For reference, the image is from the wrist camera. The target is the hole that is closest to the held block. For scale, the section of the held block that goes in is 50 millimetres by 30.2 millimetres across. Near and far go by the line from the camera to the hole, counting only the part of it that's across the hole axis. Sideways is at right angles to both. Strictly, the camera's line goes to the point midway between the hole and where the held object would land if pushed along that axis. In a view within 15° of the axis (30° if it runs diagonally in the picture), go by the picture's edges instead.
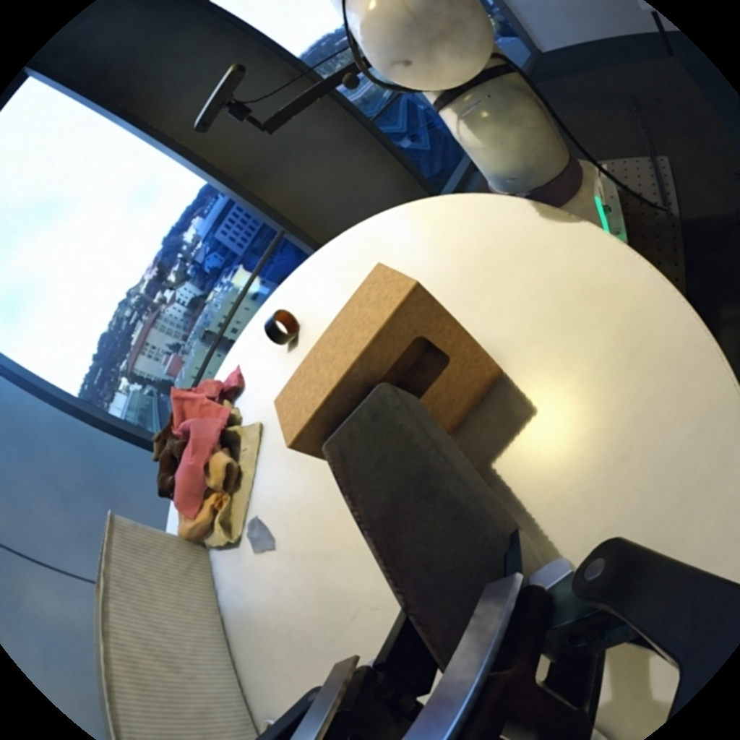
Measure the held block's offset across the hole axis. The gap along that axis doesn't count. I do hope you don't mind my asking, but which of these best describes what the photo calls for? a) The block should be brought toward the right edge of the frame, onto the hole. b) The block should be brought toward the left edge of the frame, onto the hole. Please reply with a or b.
a

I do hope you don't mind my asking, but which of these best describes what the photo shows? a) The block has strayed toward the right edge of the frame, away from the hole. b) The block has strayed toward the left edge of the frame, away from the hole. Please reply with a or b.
b

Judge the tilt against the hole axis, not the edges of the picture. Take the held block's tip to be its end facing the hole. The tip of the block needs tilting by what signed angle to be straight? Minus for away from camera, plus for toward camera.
-7°

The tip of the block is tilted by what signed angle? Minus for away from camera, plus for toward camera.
+7°

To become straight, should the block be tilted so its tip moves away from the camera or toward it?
It should be tilted so its tip moves away from the camera.

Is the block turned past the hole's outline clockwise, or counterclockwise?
counterclockwise

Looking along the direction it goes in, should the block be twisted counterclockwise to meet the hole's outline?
No.
